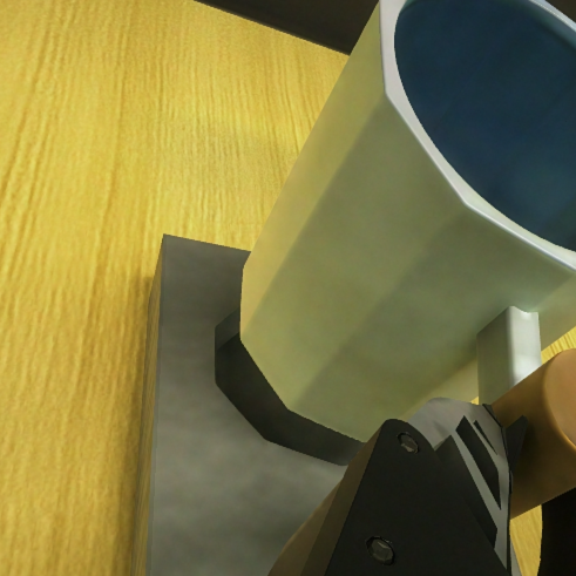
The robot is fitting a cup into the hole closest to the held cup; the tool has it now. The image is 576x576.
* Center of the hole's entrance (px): (329, 370)
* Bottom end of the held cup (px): (360, 327)
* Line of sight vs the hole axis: 45.7°
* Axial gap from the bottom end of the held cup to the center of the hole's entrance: 37.0 mm
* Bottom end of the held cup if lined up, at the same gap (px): (362, 300)
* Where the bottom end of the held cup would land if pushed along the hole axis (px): (325, 396)
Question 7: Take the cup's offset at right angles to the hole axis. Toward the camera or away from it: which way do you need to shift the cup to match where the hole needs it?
Away
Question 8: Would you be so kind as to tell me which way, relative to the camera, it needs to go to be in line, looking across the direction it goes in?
Away from the camera
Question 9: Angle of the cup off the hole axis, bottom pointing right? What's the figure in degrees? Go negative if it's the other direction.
-8.5
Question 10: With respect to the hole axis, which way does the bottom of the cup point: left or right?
Left
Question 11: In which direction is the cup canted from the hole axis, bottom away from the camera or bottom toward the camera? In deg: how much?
Away, 13.1°
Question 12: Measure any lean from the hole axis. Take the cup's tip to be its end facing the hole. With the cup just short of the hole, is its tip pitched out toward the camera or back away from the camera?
Back away from the camera
